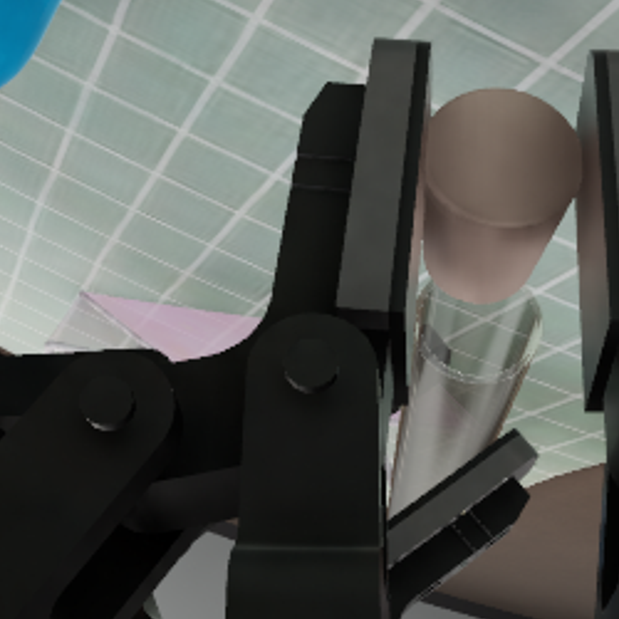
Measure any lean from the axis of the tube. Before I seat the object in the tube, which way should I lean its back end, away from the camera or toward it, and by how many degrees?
Toward the camera, by 2 degrees.
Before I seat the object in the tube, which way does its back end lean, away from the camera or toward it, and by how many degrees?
Away from the camera, by 2 degrees.
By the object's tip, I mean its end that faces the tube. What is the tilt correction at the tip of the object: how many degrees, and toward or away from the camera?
2° away from the camera
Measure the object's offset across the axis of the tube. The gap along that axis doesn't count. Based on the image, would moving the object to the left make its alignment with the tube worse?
Yes
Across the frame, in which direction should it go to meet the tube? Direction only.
right
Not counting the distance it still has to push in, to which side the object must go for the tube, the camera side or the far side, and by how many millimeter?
To the camera side, 4.4 mm.
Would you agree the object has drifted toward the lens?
No
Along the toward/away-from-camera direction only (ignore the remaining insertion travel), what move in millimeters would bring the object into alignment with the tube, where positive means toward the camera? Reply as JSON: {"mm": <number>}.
{"mm": 4.4}
